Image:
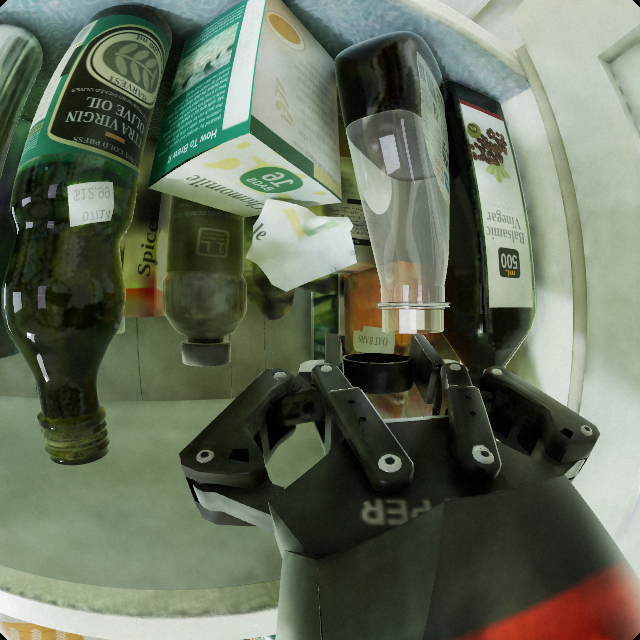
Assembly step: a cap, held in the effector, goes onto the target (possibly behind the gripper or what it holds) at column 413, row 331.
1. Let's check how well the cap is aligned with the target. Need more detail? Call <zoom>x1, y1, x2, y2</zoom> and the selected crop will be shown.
<zoom>260, 240, 490, 470</zoom>
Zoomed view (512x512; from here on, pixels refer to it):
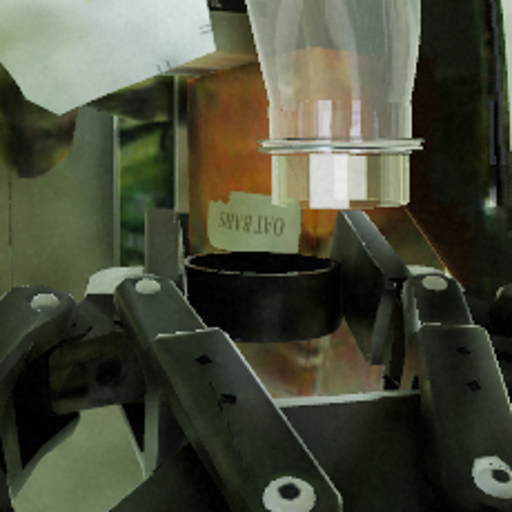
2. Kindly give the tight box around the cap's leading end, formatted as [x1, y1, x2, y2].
[180, 249, 341, 274]
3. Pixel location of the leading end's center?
(261, 260)
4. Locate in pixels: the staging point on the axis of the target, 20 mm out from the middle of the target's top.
(339, 286)
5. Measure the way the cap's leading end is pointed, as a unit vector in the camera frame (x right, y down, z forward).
[-0.01, -1.00, -0.03]
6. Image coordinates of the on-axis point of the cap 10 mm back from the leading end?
(260, 301)
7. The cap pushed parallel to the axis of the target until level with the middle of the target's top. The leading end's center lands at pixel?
(261, 205)
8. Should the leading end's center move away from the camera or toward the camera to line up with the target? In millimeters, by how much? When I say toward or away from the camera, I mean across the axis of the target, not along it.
Hard to tell from this view: probably between 3.0 mm toward and 24.0 mm away. A closer look or another angle would help.
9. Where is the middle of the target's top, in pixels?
(340, 203)
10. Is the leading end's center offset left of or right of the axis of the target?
Left
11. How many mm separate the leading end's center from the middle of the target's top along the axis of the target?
13.2 mm
